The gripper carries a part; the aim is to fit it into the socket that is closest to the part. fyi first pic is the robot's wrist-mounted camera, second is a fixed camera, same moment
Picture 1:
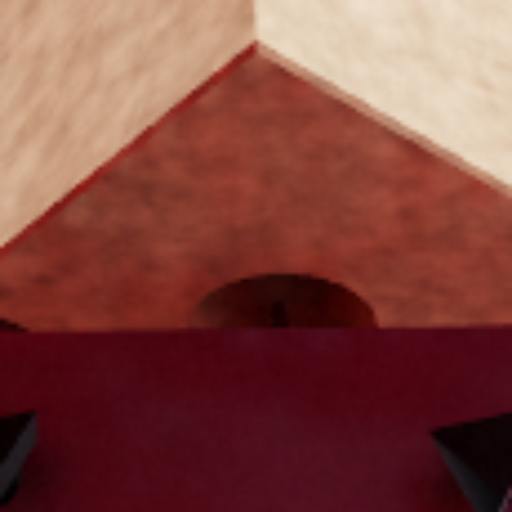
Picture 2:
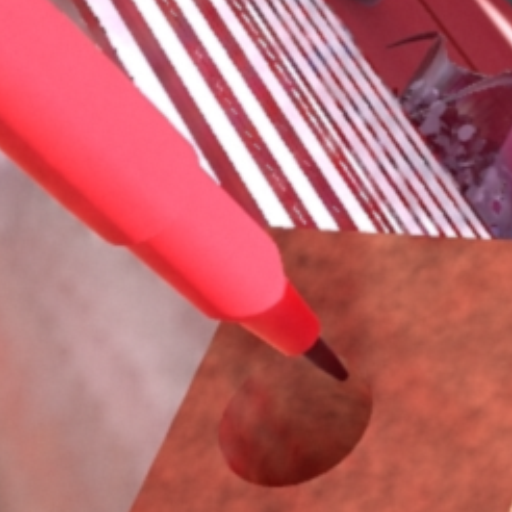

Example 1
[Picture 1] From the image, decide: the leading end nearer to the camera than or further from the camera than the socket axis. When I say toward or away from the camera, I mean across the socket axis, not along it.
Nearer

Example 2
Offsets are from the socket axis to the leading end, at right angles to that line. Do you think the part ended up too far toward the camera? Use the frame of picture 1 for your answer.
Yes

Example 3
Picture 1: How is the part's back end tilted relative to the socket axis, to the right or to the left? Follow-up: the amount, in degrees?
0 deg

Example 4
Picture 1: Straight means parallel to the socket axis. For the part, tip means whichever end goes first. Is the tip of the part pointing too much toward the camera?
Yes

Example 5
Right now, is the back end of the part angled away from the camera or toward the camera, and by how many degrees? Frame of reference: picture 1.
Away from the camera, 12 degrees

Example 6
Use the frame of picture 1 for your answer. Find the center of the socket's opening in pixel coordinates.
(281, 331)

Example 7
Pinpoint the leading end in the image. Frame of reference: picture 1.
(278, 299)

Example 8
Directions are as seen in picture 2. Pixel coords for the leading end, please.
(346, 379)

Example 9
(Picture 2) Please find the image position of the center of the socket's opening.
(294, 417)

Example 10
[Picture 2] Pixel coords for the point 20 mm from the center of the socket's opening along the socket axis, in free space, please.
(211, 281)

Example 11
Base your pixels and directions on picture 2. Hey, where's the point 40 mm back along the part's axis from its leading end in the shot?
(85, 133)

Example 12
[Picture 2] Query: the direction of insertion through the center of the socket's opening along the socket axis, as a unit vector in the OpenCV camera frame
[0.41, 0.68, 0.60]

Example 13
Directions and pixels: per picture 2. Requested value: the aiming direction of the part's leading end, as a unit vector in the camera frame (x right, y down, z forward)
[0.59, 0.57, 0.57]

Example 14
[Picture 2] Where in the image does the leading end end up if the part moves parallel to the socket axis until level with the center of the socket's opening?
(350, 387)

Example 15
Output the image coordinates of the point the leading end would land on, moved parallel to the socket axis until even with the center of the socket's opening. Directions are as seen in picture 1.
(278, 286)
